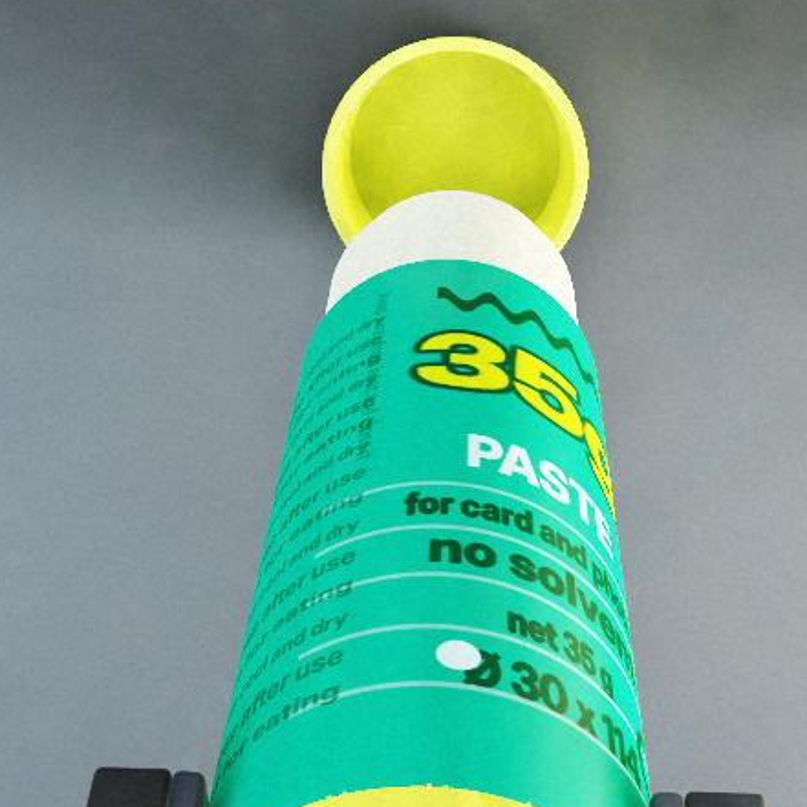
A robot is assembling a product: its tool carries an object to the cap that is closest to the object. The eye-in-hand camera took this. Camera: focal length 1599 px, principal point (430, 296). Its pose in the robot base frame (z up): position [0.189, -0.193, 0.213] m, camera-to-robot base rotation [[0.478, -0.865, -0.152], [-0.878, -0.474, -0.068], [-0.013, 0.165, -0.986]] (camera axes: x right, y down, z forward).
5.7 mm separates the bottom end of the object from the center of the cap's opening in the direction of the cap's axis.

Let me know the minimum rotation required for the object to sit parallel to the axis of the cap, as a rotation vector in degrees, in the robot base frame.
[-7, 15, 0]

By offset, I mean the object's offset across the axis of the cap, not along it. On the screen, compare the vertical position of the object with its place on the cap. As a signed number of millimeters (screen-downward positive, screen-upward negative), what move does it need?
-13 mm

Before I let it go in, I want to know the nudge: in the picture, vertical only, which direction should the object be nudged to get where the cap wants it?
Up

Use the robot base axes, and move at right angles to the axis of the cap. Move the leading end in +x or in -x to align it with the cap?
+x

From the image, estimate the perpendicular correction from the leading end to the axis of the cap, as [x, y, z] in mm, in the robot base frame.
[11.4, 5.9, 0.0]

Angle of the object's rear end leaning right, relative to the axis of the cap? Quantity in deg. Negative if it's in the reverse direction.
-1.0

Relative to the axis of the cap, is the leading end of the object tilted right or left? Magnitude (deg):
right, 1.0 degrees
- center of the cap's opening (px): (455, 171)
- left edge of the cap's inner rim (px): (334, 171)
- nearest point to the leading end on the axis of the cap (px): (455, 175)
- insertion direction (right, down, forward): [0.01, -0.17, 0.99]
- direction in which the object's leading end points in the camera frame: [0.03, -0.44, 0.90]
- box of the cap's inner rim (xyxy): [334, 49, 575, 290]
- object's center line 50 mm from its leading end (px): (441, 548)

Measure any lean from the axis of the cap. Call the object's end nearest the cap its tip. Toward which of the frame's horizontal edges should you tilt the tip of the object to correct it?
Toward the bottom edge

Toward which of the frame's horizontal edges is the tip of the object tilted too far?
Toward the top edge
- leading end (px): (452, 289)

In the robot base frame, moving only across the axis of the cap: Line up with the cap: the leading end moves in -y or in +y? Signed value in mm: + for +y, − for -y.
+6
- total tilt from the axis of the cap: 16.8 degrees
